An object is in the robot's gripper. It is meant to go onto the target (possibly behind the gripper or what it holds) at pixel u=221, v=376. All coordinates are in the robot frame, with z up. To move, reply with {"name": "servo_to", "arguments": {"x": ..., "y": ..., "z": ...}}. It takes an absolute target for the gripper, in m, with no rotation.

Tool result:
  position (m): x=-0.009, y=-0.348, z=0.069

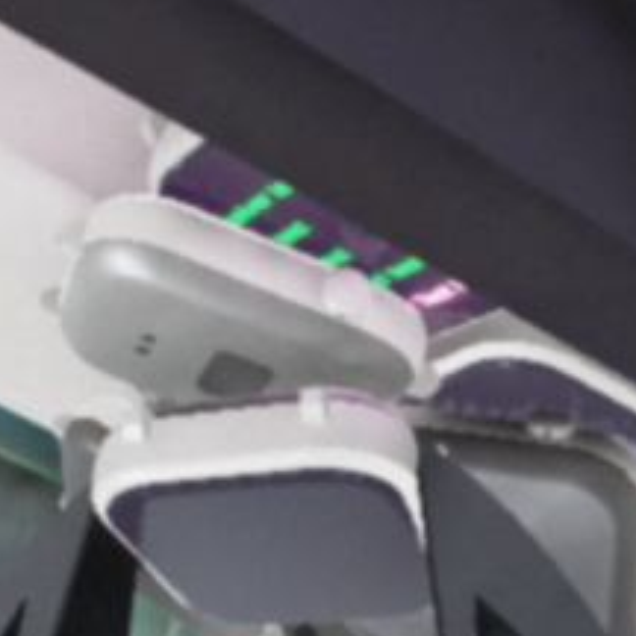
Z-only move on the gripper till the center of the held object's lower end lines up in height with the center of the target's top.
{"name": "servo_to", "arguments": {"x": -0.009, "y": -0.348, "z": 0.060}}
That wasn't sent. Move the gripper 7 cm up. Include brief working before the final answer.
Now at x=-0.009, y=-0.348, z=0.069
Move by x=0.000, y=0.000, z=0.070
x: -0.009 + 0.000 = -0.009
y: -0.348 + 0.000 = -0.348
z: 0.069 + 0.070 = 0.139
So: {"name": "servo_to", "arguments": {"x": -0.009, "y": -0.348, "z": 0.139}}
